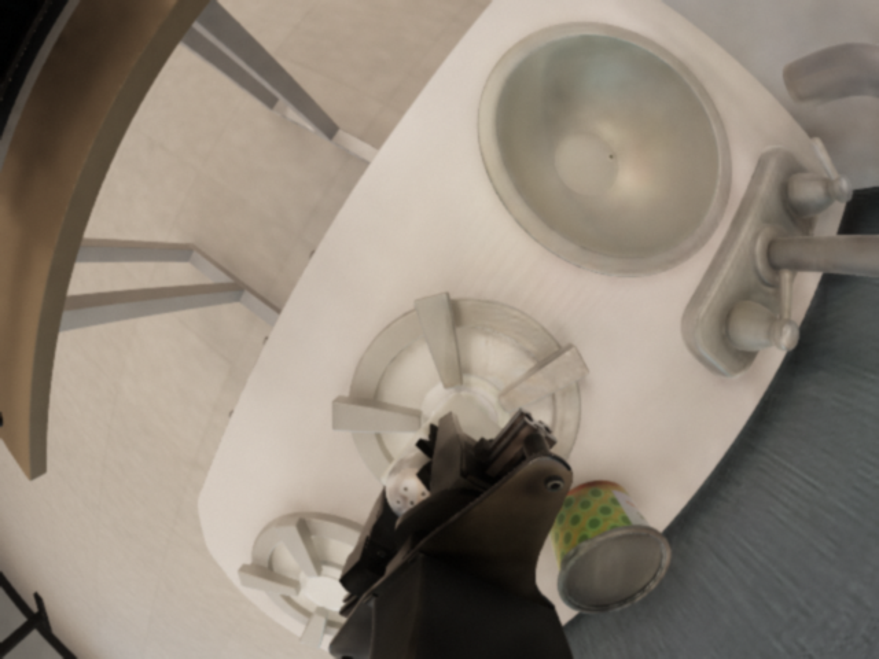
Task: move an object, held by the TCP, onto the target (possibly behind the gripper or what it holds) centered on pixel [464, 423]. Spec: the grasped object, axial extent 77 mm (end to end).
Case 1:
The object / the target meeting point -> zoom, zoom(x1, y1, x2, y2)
zoom(350, 330, 610, 590)
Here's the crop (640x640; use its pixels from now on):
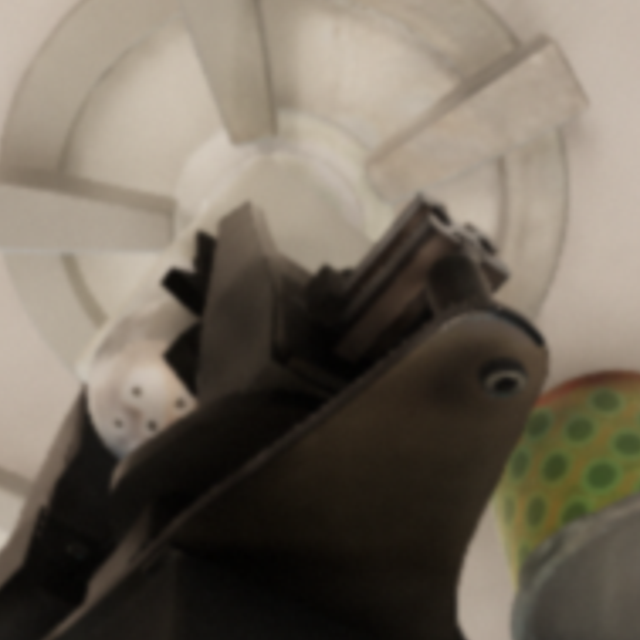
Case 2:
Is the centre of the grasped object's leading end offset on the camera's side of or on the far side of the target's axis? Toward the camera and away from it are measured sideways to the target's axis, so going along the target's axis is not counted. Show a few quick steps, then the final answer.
Leading end at (276, 267), target at (280, 230)
Gap along the axis ≈ 14.8 mm
Pushed straight on, it lands at (277, 240)
Its miss has a component of 9.8 px away from the camera
Scale that way ≈ 4.22 px/mm
Offset = 9.8 / 4.22 = 2.3 mm
Answer: Far side
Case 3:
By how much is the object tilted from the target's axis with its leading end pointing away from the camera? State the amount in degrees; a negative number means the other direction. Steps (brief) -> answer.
Leading end at (276, 267)
50 mm back along its center line: (204, 356)
If it were straight, that would be at (270, 393)
The difference has a component of 30.0 px towards the camera
At about 5.42 px/mm, that's 30.0 / 5.42 = 5.5 mm
Its back end leans asin(5.5 / 50) = 6° that way, so its leading end points away from the camera
Answer: 6
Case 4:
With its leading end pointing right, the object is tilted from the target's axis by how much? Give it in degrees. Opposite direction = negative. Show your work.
Leading end at (276, 267)
50 mm back along its center line: (204, 356)
If it were straight, that would be at (270, 393)
The difference has a component of 67.9 px left
At about 6.47 px/mm, that's 67.9 / 6.47 = 10.5 mm
Its back end leans asin(10.5 / 50) = 12° that way, so its leading end points right
Answer: 12
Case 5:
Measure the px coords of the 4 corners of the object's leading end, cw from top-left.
(262, 149), (397, 259), (289, 377), (162, 271)
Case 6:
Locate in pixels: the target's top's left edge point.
(197, 227)
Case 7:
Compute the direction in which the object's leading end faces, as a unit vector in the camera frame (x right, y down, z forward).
[0.28, -0.02, 0.96]
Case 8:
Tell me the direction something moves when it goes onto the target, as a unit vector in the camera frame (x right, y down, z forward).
[0.07, -0.14, 0.99]
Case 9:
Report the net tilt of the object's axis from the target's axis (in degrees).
14 degrees
